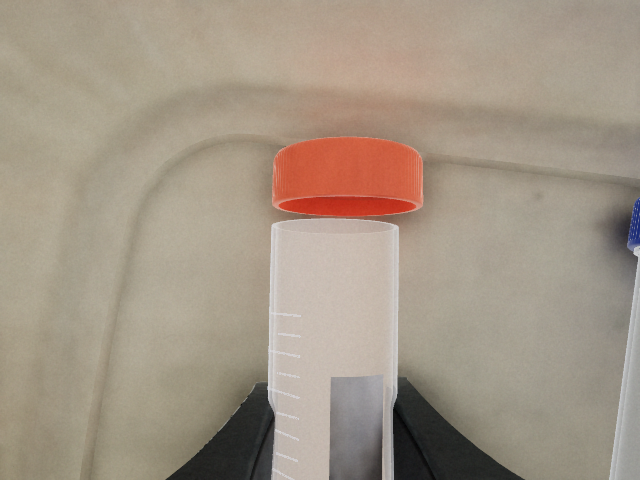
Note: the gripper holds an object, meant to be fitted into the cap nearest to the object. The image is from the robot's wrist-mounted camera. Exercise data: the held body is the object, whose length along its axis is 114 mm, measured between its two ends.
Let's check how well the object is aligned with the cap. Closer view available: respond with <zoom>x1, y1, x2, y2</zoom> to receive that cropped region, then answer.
<zoom>180, 90, 570, 480</zoom>
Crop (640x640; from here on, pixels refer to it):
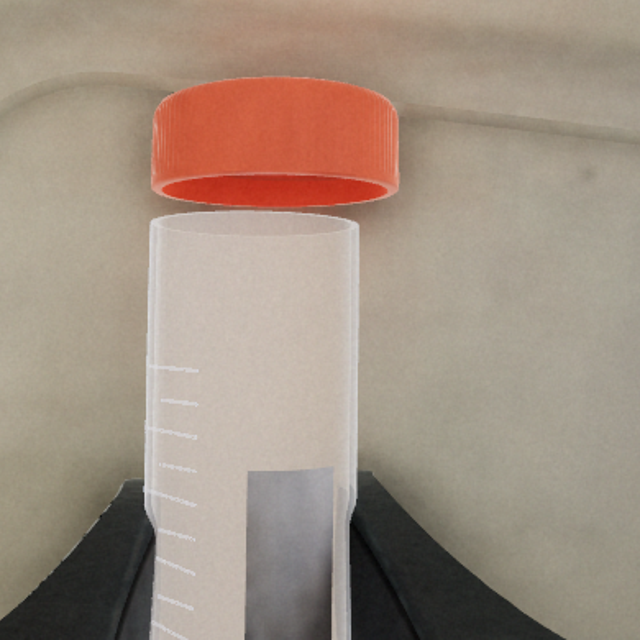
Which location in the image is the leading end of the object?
(254, 225)
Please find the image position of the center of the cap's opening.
(273, 192)
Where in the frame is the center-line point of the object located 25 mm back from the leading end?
(251, 401)
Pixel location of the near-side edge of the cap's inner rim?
(275, 174)
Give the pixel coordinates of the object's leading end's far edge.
(255, 236)
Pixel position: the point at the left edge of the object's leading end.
(151, 224)
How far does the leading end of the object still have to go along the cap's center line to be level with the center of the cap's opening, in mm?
5 mm
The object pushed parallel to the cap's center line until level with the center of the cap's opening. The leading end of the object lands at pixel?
(254, 193)
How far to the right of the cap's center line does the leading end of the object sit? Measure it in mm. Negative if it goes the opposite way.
-3
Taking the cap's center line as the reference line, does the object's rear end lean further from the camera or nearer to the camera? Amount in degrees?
1.4° nearer
